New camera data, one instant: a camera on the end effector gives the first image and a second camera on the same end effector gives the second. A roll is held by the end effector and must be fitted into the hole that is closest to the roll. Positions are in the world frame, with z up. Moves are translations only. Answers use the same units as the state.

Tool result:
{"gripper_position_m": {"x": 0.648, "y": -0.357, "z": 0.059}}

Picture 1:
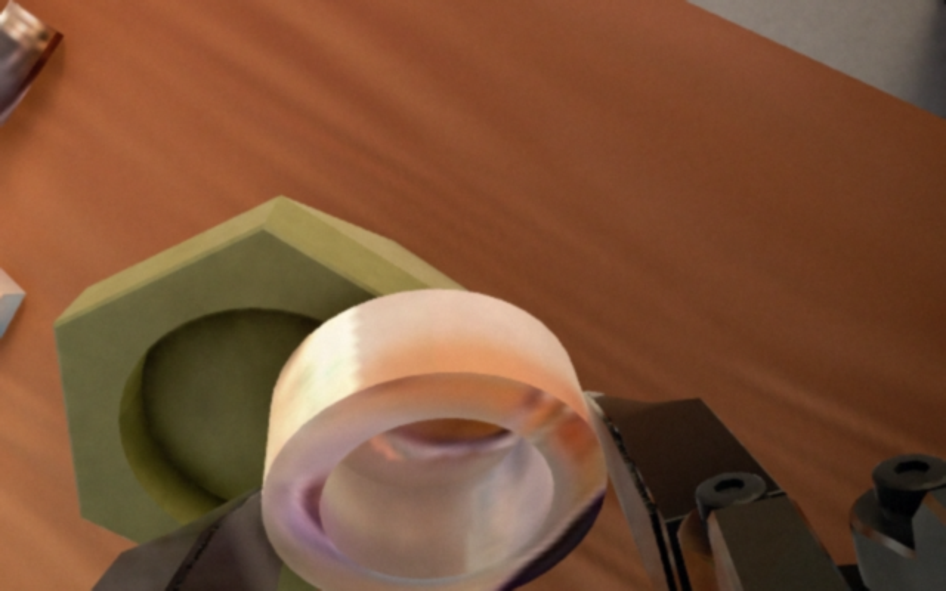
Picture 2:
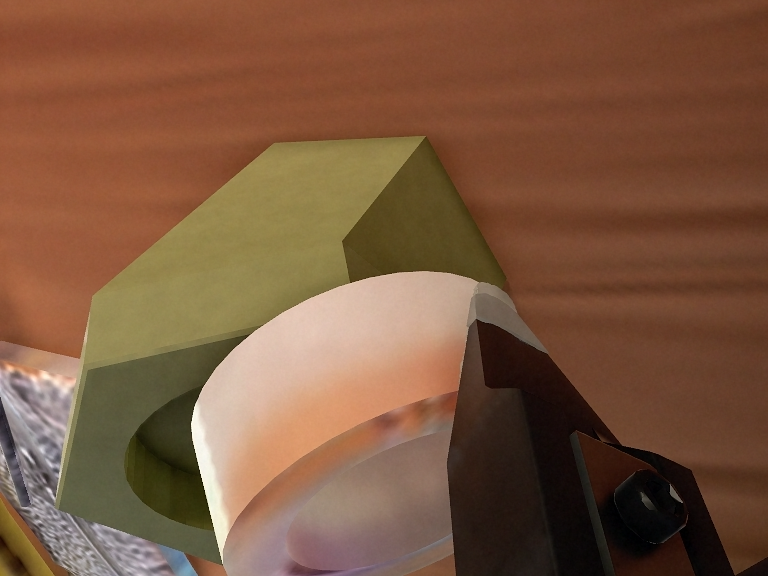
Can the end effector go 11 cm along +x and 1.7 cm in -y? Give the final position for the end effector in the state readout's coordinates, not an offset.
{"x": 0.758, "y": -0.374, "z": 0.059}
